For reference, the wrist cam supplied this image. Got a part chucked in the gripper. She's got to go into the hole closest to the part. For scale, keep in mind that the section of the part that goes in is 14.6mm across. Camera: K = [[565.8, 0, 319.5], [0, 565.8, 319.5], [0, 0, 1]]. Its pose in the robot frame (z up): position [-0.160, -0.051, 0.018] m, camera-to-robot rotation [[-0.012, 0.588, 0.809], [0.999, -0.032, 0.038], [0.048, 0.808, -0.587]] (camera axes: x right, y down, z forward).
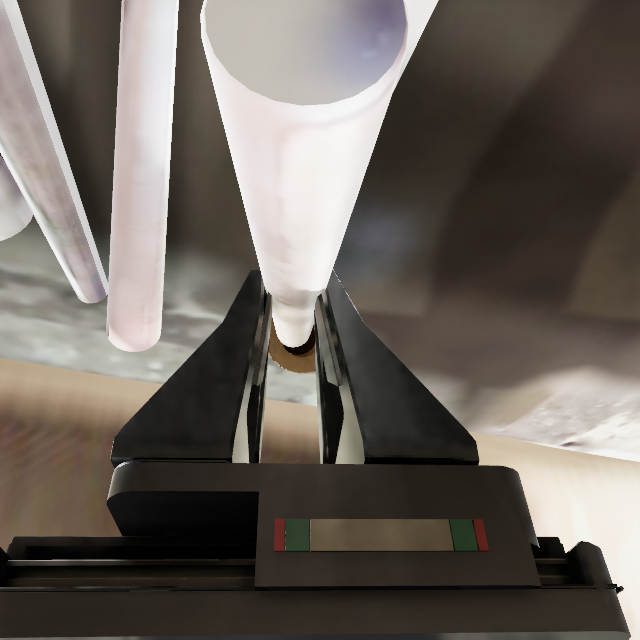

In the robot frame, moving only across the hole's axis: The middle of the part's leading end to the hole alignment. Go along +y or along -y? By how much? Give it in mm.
3.8 mm +y
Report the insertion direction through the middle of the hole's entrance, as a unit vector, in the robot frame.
[0.82, -0.07, -0.57]
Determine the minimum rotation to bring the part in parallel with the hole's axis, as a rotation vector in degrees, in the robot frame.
[-1, 12, -3]
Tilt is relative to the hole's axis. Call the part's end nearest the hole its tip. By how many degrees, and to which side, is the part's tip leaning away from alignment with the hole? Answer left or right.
3 degrees, right
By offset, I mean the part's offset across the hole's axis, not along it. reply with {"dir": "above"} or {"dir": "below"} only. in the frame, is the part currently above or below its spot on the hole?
{"dir": "above"}
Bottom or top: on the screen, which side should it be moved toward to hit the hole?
bottom
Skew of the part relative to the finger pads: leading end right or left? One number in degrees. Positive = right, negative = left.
1
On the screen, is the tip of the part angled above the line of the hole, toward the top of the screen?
No
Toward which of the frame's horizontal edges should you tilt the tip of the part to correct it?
Toward the top edge
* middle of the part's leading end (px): (293, 331)
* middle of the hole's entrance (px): (302, 335)
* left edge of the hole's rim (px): (280, 335)
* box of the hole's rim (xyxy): [280, 314, 323, 357]
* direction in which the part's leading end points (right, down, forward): [-0.05, 0.23, 0.97]
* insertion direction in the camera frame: [-0.11, 0.02, 0.99]
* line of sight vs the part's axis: 12 degrees
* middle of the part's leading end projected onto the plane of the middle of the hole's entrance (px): (292, 331)
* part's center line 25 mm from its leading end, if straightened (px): (297, 330)
